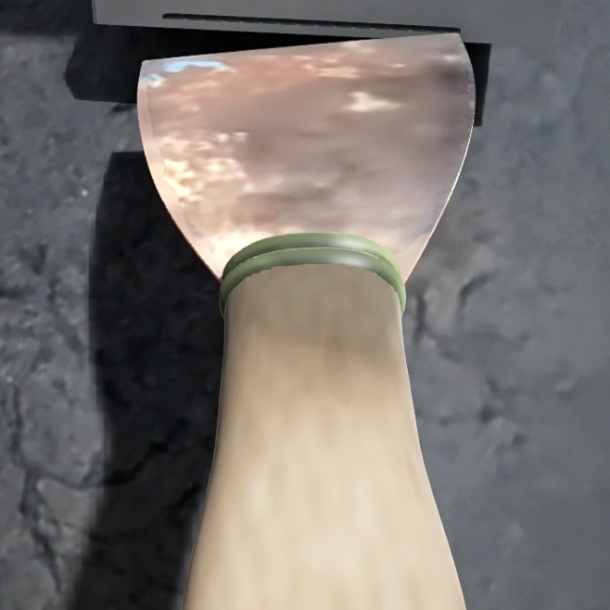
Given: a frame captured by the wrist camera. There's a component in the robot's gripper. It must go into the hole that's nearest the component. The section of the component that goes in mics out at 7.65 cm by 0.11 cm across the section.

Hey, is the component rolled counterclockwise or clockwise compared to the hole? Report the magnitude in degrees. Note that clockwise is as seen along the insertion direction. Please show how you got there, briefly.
Across its leading end, its midline runs from x=144, y=60 to x=457, y=33
Matched to the hole, that would run from x=142, y=39 to x=455, y=55
So it's rolled about 8° counterclockwise
So: 8° counterclockwise
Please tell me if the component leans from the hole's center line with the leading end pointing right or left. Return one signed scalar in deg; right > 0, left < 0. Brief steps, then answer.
Leading end at x=298, y=47
50 mm back along its center line: x=300, y=146
If it were straight, that would be at x=302, y=146
The difference has a component of 1.4 px left
At about 5.14 px/mm, that's 1.4 / 5.14 = 0.3 mm
Its back end leans asin(0.3 / 50) = 0° that way
So: 0
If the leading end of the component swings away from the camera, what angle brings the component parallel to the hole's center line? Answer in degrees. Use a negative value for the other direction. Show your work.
If it were straight, the component would be seen about 22° from end-on
It's seen about 22° from end-on
Its back end leans 22 - 22 = 0°
So: 0
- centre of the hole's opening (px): x=311, y=23
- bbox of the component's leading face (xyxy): [145, 32, 457, 61]
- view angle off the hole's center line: 21°
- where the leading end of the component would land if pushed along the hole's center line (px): x=297, y=23
